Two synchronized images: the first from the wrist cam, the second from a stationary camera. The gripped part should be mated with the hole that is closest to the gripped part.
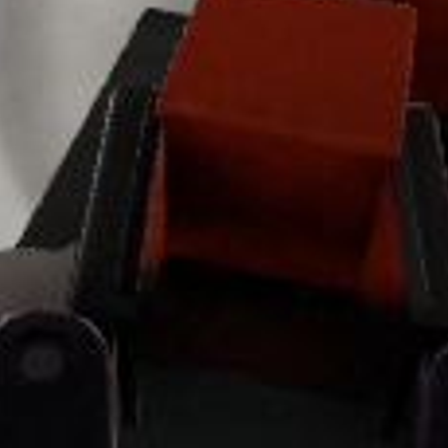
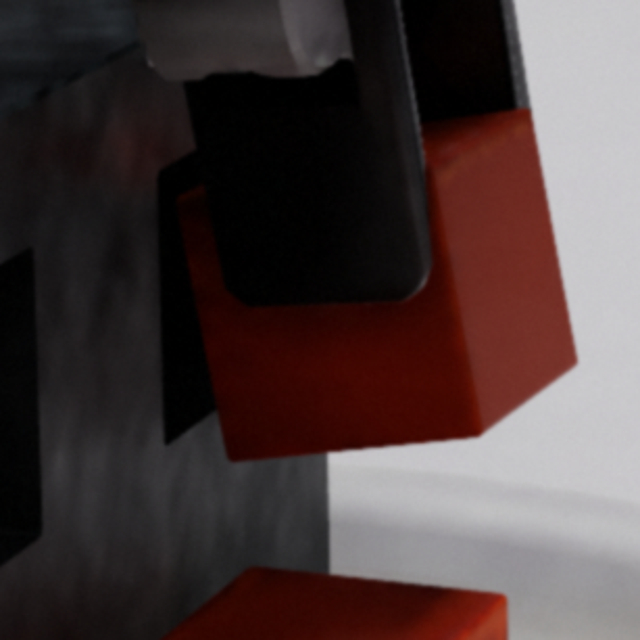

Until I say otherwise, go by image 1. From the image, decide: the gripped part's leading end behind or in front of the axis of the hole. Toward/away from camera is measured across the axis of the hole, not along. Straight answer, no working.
Behind
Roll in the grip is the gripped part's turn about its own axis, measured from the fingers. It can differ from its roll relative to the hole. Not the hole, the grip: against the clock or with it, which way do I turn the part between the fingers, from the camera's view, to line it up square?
against
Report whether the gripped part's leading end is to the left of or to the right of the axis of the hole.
Right
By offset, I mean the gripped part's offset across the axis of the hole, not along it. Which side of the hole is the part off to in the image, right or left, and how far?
Right, 2 mm
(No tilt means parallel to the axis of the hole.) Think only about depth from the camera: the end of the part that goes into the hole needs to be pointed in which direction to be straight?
Toward the camera
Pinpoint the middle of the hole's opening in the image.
(257, 229)
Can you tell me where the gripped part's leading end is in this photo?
(274, 197)
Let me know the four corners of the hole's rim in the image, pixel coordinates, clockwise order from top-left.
(177, 153), (368, 184), (352, 315), (129, 275)
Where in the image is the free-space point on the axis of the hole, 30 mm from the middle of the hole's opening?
(277, 55)
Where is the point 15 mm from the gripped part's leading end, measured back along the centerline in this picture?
(284, 127)
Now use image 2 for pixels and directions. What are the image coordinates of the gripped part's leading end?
(256, 297)
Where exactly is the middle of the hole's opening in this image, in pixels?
(216, 274)
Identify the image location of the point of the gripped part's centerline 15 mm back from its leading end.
(387, 282)
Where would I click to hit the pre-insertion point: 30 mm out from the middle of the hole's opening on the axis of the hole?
(487, 296)
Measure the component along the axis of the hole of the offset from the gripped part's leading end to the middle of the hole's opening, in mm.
5
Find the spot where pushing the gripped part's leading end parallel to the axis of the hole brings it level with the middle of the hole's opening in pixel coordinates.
(210, 293)
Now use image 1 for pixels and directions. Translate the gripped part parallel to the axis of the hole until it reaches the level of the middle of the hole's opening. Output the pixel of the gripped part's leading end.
(270, 224)
